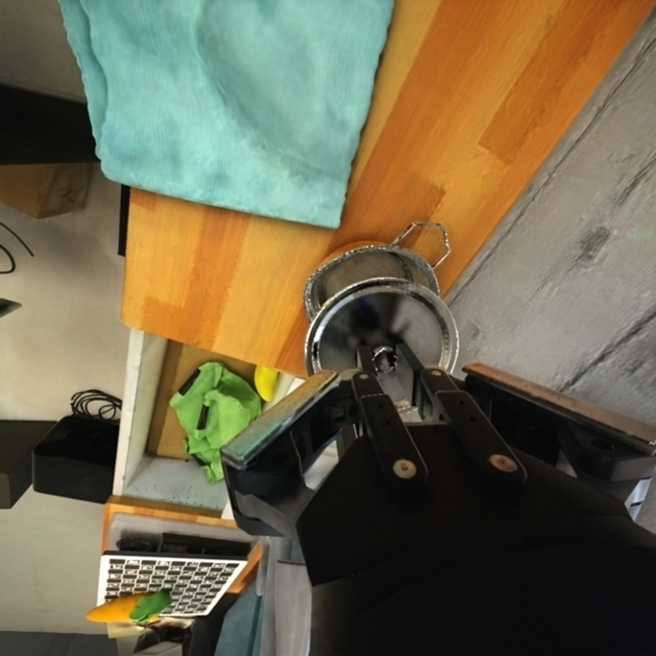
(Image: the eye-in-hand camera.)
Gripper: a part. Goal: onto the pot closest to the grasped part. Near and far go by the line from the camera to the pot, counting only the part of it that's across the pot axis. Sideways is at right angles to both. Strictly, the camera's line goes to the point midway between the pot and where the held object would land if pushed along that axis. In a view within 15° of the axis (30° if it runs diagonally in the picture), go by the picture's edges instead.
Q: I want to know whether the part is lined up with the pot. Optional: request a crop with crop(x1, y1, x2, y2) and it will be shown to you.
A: crop(250, 170, 530, 450)
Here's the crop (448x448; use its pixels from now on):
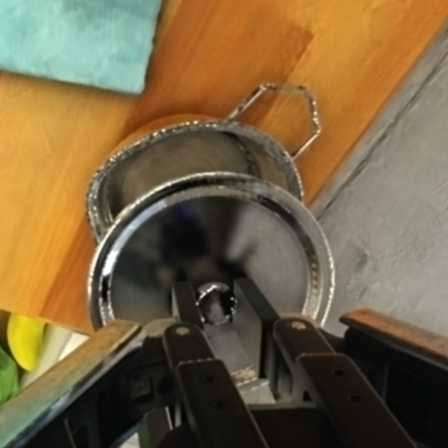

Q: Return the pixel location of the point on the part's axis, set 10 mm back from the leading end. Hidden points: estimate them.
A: (213, 303)

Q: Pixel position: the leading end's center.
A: (208, 292)

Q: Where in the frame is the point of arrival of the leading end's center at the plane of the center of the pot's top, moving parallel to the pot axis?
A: (192, 245)

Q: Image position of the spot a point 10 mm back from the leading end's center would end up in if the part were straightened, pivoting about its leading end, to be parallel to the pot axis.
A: (214, 308)

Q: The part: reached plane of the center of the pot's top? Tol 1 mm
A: No

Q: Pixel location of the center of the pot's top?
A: (194, 224)

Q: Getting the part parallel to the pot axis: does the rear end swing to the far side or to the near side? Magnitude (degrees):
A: Far side, 13.4 degrees

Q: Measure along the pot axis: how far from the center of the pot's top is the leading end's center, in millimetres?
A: 36.8 mm

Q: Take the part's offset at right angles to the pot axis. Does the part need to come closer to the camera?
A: Yes.

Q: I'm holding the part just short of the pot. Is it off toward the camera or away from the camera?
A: It's off away from the camera.

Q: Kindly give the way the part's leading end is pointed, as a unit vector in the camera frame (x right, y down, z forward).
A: [-0.01, -0.32, 0.95]

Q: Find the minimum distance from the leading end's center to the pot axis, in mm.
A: 11.7 mm
